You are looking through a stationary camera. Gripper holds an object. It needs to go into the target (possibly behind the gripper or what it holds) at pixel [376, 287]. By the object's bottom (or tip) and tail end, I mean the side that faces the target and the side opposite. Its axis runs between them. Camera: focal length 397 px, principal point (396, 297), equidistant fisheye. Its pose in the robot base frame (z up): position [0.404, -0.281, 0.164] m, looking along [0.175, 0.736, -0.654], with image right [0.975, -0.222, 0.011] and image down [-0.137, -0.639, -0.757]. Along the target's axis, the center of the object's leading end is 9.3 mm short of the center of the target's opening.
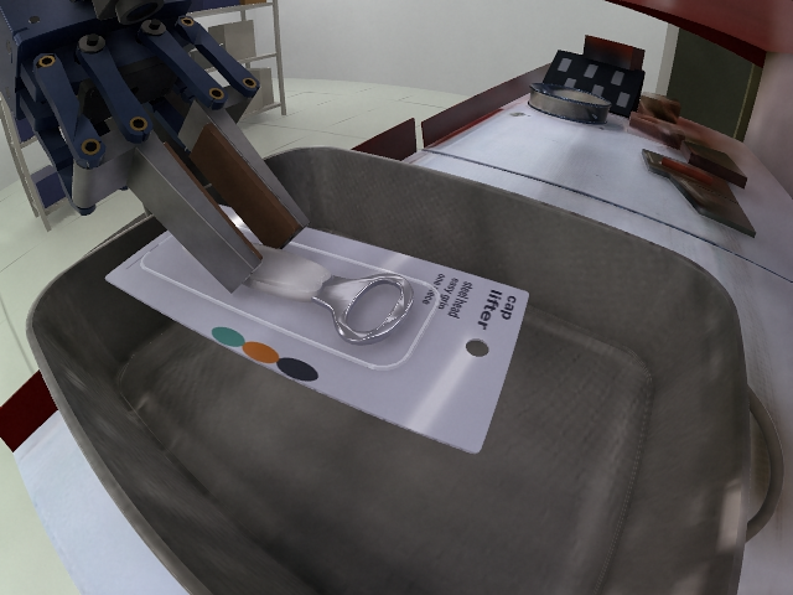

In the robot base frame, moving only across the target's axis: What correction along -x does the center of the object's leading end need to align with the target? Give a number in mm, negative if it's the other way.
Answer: -32
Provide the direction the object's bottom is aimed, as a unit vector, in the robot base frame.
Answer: [-0.02, 0.01, -1.00]
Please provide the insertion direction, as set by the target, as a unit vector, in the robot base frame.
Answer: [0.00, 0.00, -1.00]
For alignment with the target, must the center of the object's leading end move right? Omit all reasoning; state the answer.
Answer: yes
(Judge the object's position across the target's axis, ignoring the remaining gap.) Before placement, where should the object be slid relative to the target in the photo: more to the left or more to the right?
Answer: It should be slid more to the right.
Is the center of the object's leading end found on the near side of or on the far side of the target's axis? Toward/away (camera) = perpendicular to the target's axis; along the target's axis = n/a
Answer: near side
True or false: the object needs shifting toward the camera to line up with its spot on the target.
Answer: False
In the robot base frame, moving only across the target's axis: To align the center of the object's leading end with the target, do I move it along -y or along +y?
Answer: +y
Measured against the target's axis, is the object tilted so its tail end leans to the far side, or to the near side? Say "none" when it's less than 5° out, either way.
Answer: none
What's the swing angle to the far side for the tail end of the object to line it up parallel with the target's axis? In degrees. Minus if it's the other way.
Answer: 1
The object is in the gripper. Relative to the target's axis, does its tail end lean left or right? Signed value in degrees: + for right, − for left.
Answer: 1
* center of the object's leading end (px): (290, 284)
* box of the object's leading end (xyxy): [104, 203, 529, 456]
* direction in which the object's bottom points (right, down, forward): [-0.04, 0.75, 0.66]
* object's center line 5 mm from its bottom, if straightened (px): (288, 273)
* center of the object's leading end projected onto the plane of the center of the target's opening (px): (294, 303)
